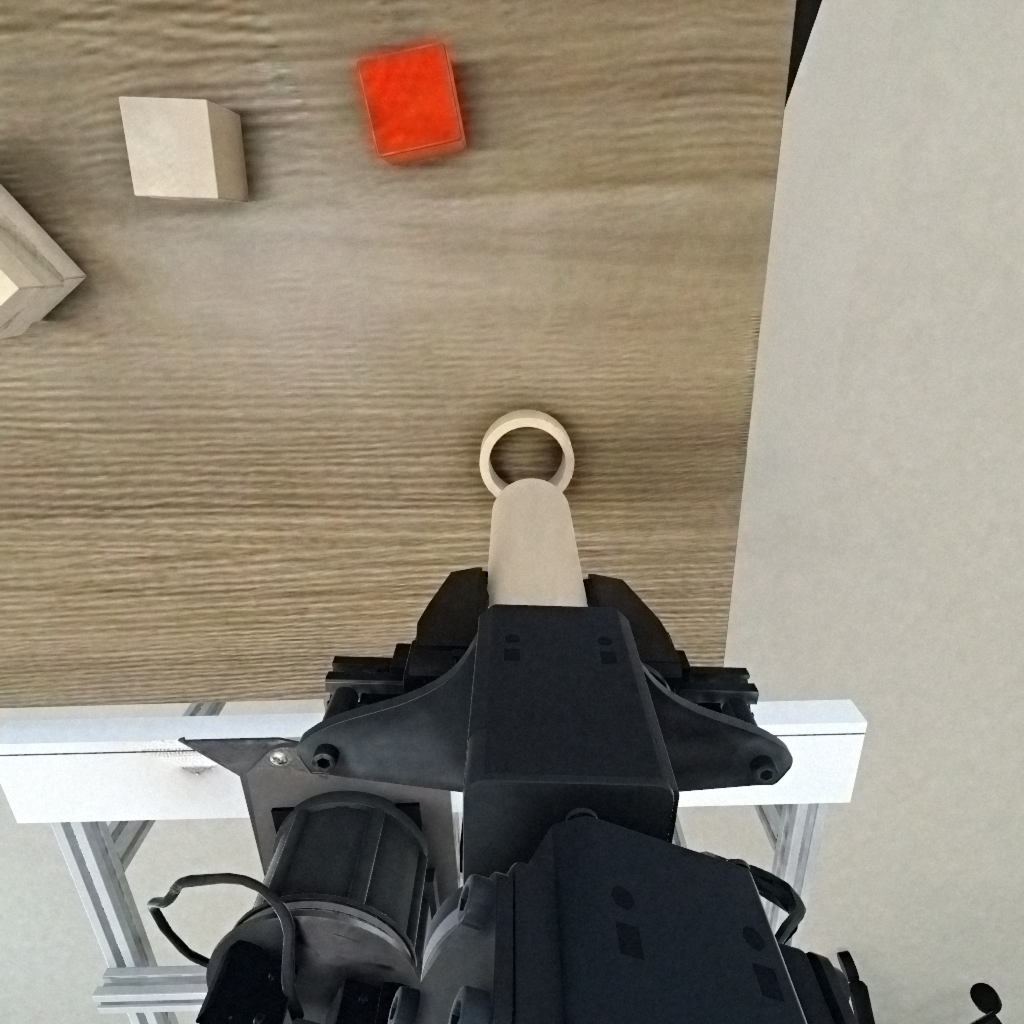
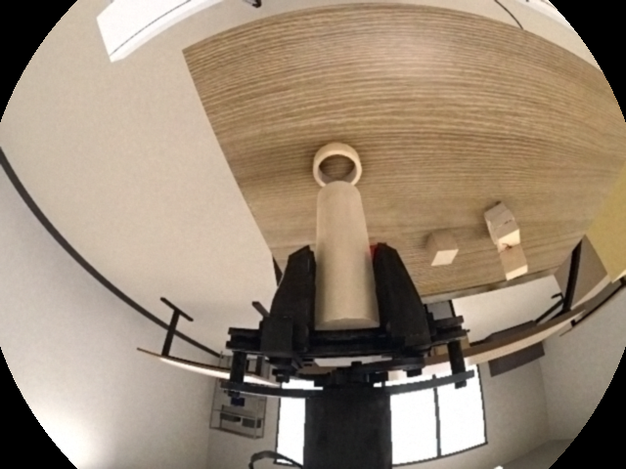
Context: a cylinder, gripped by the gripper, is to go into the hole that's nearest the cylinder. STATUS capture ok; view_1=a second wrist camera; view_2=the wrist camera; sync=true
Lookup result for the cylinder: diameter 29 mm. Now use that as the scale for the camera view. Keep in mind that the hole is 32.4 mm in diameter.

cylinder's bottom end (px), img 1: [530, 514]
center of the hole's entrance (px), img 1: [527, 464]
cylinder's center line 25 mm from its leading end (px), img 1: [532, 544]
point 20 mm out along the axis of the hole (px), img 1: [528, 480]
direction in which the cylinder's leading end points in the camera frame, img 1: [0.00, -0.40, 0.92]
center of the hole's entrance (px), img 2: [337, 171]
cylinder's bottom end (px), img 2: [338, 198]
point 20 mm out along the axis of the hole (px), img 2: [338, 185]
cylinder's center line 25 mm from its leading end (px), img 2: [341, 224]
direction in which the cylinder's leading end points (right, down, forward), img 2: [0.03, -0.73, 0.68]
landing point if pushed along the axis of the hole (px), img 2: [336, 166]
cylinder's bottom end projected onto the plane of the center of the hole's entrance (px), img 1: [527, 476]
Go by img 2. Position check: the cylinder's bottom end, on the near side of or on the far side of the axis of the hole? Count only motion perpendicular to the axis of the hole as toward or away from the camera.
near side
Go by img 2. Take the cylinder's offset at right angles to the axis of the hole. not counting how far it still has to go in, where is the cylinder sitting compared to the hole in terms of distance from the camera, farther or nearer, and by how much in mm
nearer, 5.4 mm
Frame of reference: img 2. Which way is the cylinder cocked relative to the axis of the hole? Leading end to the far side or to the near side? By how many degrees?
0.9° to the far side
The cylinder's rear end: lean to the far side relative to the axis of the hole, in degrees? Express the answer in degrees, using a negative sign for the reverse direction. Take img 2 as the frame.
-0.9
